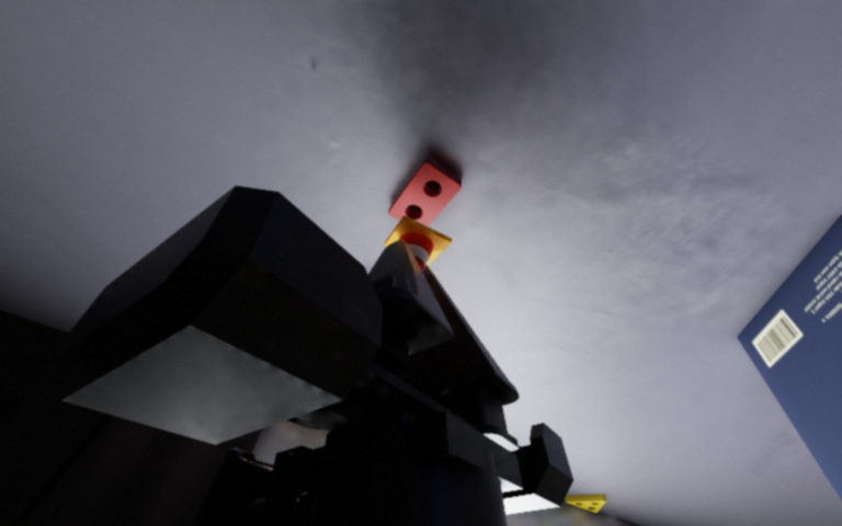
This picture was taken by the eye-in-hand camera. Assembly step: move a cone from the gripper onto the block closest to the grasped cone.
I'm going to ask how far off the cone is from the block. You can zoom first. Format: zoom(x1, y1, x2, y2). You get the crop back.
zoom(350, 150, 510, 310)
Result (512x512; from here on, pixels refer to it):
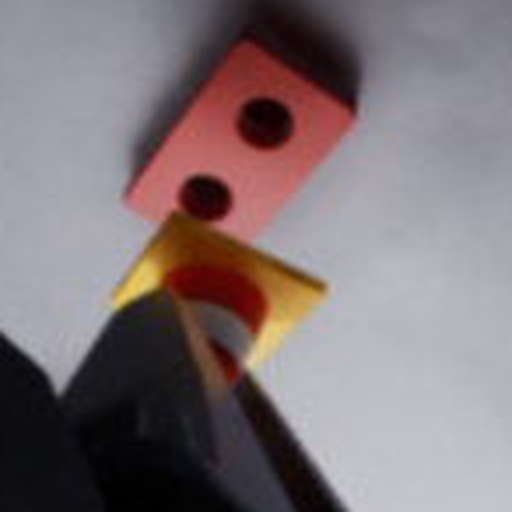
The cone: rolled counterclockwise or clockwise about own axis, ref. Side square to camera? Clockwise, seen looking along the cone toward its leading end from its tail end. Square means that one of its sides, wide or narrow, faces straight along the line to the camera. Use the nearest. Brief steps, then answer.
Across its leading end, its midline runs from x=140, y=253 to x=289, y=324
Square to the camera, that would run from x=135, y=266 to x=296, y=313
So it's rolled about 15° clockwise
Answer: clockwise
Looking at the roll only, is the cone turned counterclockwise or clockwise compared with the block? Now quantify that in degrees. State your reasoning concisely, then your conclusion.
Across its leading end, its midline runs from x=140, y=253 to x=289, y=324
Matched to the block, that would run from x=143, y=250 to x=286, y=327
So it's rolled about 4° counterclockwise
Answer: counterclockwise, 4°
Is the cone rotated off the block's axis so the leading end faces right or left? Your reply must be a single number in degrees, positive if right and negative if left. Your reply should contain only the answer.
0
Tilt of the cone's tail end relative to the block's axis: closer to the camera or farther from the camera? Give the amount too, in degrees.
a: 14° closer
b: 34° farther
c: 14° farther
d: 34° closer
c
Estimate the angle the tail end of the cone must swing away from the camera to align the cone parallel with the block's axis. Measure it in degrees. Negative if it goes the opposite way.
-14
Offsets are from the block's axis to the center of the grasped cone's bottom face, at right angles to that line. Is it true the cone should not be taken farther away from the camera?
Yes
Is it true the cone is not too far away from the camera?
No
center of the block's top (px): x=234, y=162
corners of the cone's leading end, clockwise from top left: x=173, y=205, x=330, y=283, x=252, y=361, x=111, y=295
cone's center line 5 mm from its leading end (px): x=209, y=312
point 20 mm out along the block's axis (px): x=216, y=223
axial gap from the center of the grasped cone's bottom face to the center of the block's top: 29.5 mm
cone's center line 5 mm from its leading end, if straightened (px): x=211, y=308
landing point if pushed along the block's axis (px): x=242, y=194
